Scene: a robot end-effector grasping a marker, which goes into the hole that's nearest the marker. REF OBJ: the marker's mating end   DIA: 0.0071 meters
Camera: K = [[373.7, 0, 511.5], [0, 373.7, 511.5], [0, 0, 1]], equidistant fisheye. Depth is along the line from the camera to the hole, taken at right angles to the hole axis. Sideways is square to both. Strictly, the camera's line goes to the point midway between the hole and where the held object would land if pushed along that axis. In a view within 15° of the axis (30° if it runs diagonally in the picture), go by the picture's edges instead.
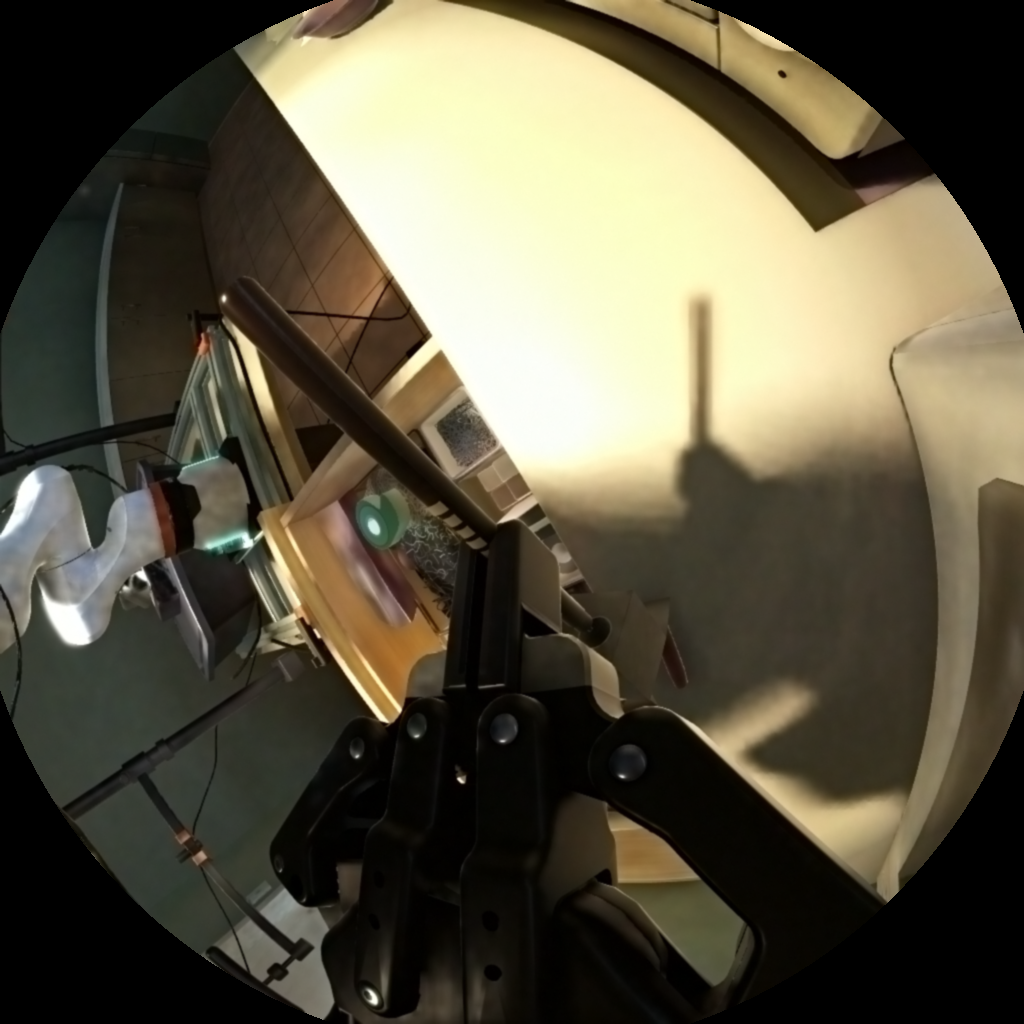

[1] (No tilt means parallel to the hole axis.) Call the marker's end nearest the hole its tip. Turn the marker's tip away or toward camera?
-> toward
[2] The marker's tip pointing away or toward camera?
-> away
